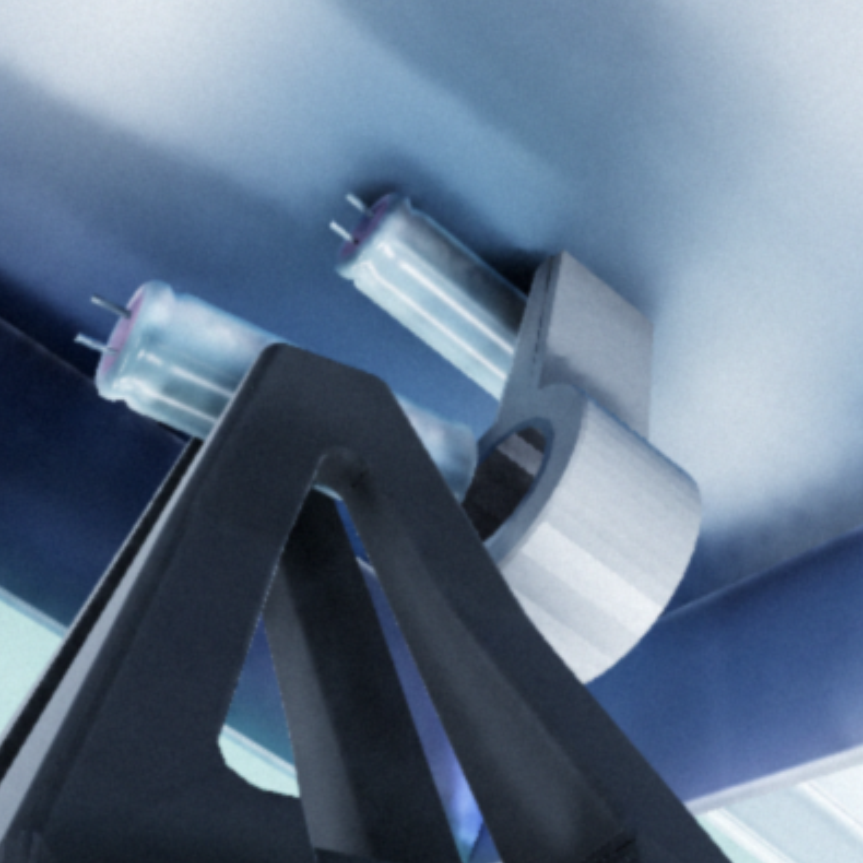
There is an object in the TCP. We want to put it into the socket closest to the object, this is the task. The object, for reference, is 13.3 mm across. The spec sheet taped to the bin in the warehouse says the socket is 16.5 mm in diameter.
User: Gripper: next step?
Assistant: Tilt the object's rear end 11° up in the image and 3° away from the camera, pivoting on its leading end. Shift the object 2.4 mm up in the image and 8.5 mm towards the camera. Then push it straight in.
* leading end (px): (448, 482)
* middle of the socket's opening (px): (494, 489)
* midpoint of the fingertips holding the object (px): (290, 406)
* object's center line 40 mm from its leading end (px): (126, 336)
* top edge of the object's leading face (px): (475, 428)
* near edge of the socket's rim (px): (518, 506)
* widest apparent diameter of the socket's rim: 154 px
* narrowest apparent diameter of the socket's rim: 55 px
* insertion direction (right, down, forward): [0.74, 0.60, 0.30]
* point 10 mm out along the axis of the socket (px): (424, 437)
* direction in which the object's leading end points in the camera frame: [0.82, 0.43, 0.37]
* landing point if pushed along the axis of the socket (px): (460, 490)
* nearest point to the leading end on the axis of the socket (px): (482, 480)
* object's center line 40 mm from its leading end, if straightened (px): (163, 272)
